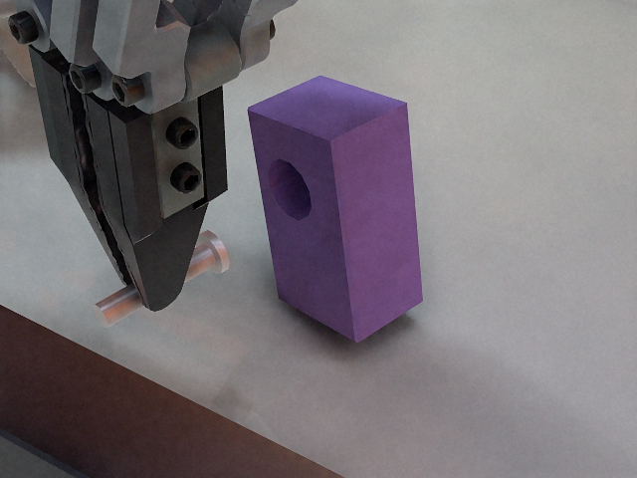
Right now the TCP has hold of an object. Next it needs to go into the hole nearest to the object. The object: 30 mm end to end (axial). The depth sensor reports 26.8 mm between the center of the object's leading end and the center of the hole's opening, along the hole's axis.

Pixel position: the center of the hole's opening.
(289, 189)
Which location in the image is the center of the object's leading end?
(215, 250)
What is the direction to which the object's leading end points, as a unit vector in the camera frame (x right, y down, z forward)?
[0.75, -0.45, 0.49]
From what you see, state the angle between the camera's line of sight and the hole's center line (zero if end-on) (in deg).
58.6°
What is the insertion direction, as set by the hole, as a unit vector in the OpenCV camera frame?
[0.75, -0.41, 0.52]
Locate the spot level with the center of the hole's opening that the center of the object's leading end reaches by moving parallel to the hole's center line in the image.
(307, 202)
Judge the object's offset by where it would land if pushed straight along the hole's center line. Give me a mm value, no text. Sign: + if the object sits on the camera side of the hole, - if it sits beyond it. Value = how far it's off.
5
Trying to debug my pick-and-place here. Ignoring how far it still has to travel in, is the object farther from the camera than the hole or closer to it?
Closer
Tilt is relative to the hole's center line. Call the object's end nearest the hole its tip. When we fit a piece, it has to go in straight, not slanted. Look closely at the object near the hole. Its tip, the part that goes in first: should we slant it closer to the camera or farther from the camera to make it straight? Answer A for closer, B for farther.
B
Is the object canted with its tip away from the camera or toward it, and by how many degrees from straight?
Tip toward the camera, 2.1°
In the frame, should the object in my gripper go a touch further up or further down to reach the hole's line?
up
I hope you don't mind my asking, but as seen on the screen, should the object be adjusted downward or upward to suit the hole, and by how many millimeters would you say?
Upward, 4 mm
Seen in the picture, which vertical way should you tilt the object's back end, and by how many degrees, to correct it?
Up, 1.9°
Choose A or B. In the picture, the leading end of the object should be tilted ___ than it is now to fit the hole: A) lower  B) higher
A
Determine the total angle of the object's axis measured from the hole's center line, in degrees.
2.8°
